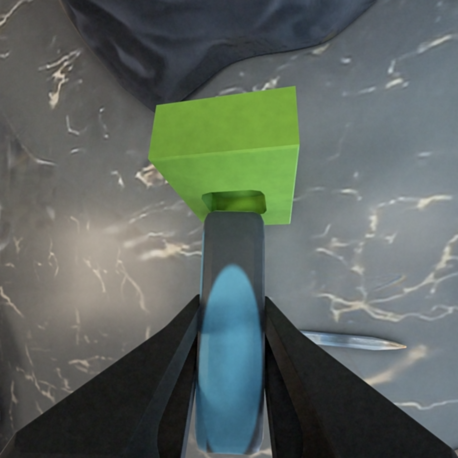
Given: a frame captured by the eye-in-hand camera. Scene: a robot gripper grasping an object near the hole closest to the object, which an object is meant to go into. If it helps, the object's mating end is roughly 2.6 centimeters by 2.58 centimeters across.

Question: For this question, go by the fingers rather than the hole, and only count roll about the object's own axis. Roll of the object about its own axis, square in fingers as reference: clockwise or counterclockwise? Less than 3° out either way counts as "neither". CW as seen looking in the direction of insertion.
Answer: neither
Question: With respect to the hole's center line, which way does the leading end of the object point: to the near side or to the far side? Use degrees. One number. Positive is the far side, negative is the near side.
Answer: -8
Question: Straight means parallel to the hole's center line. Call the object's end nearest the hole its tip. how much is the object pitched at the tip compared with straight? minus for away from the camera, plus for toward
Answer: +8°
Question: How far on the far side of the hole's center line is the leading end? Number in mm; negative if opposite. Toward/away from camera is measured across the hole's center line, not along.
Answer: 4.1
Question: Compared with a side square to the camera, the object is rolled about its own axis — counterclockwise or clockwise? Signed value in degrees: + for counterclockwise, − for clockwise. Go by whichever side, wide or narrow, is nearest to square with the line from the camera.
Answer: 0
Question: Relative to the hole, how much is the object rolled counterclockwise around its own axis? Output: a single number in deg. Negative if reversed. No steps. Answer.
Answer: -10
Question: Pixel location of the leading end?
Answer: (234, 214)
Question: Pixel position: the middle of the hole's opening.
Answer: (235, 204)
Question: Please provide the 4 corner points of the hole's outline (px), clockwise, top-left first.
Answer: (197, 193), (264, 188), (267, 214), (213, 216)
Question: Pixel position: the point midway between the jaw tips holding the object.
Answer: (231, 305)
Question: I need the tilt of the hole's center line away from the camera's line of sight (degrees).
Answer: 66
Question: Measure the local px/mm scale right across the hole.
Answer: 2.2
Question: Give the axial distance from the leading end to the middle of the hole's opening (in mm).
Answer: 3.2
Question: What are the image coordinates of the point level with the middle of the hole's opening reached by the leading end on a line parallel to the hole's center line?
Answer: (234, 208)
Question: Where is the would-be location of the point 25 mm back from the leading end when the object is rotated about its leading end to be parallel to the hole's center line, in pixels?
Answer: (232, 269)
